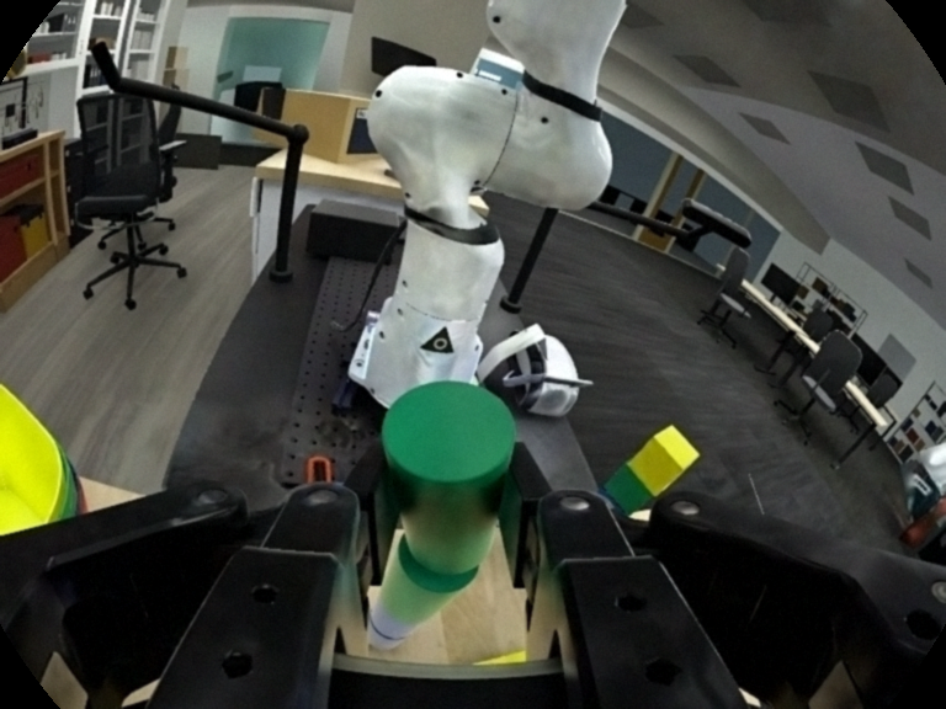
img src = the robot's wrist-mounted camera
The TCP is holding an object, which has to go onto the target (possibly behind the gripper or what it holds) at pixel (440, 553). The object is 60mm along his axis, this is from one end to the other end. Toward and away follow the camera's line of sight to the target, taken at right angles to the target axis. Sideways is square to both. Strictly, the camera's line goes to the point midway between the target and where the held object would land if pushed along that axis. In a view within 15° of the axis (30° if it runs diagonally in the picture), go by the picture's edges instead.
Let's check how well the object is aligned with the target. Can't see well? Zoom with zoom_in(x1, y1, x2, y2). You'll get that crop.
zoom_in(330, 390, 590, 650)
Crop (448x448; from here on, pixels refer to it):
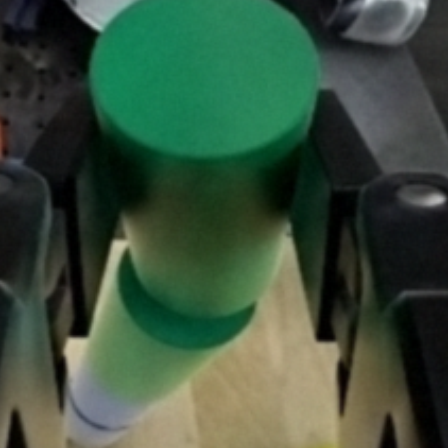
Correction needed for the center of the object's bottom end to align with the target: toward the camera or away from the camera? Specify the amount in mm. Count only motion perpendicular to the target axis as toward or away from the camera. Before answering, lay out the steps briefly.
Leading end at (206, 250), target at (189, 282)
Gap along the axis ≈ 6.4 mm
Pushed straight on, it lands at (198, 262)
Its miss has a component of 21.1 px away from the camera
Scale that way ≈ 4.22 px/mm
Offset = 21.1 / 4.22 = 5.0 mm
Answer: 5.0 mm toward
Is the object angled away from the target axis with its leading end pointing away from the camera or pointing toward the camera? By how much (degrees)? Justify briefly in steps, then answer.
Leading end at (206, 250)
50 mm back along its center line: (204, 104)
If it were straight, that would be at (299, 105)
The difference has a component of 41.2 px toward the camera
At about 5.3 px/mm, that's 41.2 / 5.3 = 7.8 mm
Its tail end leans asin(7.8 / 50) = 9° that way, so its leading end points away from the camera
Answer: 9 degrees away
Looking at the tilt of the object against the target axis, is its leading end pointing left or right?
Right
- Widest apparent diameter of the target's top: 145 px
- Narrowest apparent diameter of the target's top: 125 px
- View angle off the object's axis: 24 degrees
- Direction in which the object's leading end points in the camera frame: [-0.04, 0.78, 0.62]
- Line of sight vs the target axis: 26 degrees
